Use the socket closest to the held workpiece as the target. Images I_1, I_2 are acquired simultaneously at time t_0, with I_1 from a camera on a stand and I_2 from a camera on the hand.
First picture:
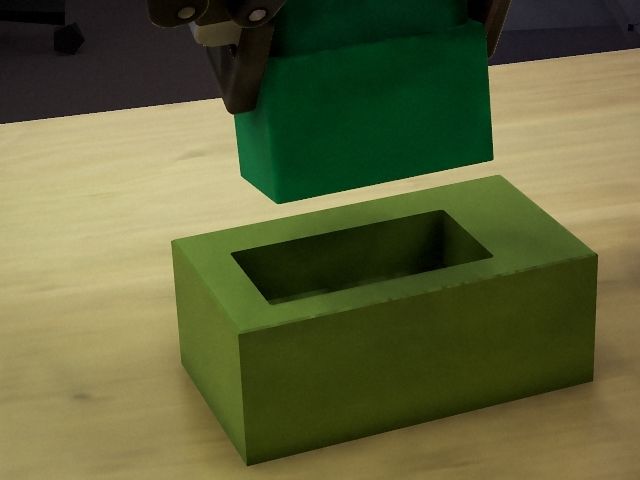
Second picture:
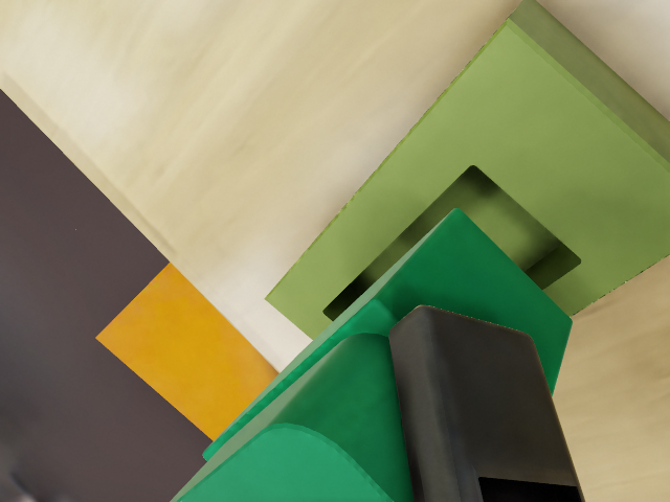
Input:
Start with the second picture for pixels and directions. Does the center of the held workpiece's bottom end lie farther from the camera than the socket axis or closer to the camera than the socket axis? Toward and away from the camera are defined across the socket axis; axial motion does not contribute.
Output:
closer
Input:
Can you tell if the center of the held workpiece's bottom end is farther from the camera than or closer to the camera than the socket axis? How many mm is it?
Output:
closer, 2.9 mm
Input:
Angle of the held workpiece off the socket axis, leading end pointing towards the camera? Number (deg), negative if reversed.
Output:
-3
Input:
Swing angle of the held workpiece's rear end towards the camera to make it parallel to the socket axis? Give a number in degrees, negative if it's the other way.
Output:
-3
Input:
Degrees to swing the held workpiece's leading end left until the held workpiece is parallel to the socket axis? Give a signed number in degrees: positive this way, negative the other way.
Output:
+7
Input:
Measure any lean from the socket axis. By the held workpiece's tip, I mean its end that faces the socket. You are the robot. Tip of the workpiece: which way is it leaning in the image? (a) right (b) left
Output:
a
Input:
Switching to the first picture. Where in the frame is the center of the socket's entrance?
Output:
(361, 254)
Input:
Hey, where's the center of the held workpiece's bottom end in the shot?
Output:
(366, 168)
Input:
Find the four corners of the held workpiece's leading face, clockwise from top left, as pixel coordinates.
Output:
(239, 175), (446, 134), (495, 160), (277, 205)
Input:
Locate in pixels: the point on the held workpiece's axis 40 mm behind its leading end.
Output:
(353, 24)
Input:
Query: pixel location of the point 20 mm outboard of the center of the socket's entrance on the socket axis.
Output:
(359, 189)
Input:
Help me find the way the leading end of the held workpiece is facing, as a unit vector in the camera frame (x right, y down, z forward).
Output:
[0.09, 0.94, 0.33]
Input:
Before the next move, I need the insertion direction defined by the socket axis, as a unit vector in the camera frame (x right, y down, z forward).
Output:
[0.04, 0.90, 0.44]
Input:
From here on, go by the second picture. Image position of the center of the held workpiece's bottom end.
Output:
(412, 342)
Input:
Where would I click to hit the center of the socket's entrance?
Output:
(434, 290)
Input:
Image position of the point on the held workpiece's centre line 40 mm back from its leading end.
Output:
(324, 468)
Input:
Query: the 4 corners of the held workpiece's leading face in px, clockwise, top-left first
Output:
(296, 355), (457, 205), (575, 322), (380, 442)
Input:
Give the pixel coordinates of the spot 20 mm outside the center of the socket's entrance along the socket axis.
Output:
(415, 336)
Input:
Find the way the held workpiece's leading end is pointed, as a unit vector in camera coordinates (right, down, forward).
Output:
[0.48, -0.40, 0.78]
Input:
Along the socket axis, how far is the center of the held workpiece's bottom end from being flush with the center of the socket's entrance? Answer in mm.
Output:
25.4 mm
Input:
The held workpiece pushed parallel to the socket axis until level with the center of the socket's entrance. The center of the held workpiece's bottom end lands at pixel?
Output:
(438, 281)
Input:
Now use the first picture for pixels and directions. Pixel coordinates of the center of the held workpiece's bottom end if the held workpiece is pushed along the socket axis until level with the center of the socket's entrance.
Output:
(368, 251)
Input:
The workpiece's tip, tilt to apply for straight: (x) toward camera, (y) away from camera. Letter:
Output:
y
